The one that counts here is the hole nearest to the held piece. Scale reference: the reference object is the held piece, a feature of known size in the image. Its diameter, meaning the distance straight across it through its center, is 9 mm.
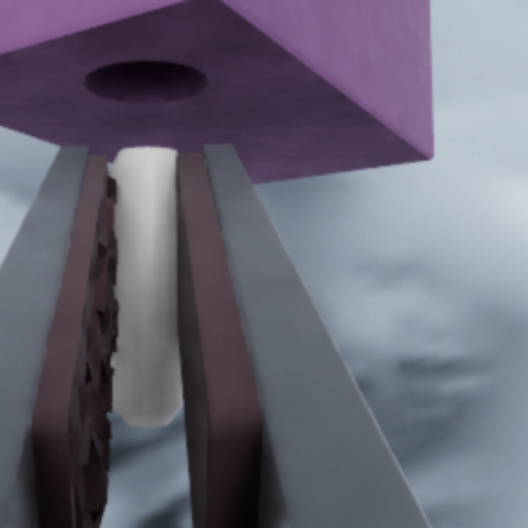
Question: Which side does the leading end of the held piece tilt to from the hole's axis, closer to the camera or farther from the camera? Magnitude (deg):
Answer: 6.5° closer

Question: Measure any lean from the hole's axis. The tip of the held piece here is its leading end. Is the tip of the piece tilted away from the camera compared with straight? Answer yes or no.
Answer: no

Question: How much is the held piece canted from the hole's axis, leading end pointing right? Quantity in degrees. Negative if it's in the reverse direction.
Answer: 0.4

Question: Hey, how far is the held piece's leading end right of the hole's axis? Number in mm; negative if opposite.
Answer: 0

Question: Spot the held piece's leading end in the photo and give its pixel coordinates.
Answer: (148, 147)

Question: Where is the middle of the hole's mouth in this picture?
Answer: (145, 83)

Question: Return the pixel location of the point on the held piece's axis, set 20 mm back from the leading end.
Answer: (147, 316)

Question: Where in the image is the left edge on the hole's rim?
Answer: (82, 83)

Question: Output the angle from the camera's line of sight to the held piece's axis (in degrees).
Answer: 81.5

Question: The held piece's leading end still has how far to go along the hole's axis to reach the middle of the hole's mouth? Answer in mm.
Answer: 8 mm

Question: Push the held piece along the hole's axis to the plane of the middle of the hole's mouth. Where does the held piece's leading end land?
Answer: (147, 83)

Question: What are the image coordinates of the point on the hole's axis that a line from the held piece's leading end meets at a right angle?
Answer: (146, 147)
